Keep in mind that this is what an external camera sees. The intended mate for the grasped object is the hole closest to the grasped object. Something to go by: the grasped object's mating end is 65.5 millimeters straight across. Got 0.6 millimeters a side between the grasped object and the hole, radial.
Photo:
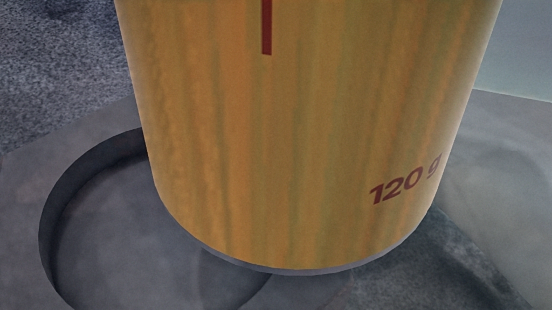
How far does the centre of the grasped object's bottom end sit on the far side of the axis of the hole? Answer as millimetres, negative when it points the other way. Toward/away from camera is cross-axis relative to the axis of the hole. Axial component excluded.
-3
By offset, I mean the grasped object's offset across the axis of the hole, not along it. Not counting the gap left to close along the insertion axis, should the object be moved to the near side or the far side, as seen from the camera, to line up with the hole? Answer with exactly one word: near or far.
far
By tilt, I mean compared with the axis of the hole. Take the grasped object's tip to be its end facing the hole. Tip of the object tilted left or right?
Right
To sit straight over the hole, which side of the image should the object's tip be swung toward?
Left
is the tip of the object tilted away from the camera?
no
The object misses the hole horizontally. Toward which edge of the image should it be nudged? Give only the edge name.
left
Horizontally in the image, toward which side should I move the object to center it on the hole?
The left.
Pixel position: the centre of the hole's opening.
(166, 214)
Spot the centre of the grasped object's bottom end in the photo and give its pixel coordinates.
(294, 154)
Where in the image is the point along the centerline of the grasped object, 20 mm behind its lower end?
(298, 88)
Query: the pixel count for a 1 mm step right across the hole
3.7
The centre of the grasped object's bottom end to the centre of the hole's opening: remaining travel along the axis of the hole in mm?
29 mm
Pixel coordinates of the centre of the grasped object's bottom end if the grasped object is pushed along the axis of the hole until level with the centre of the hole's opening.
(285, 219)
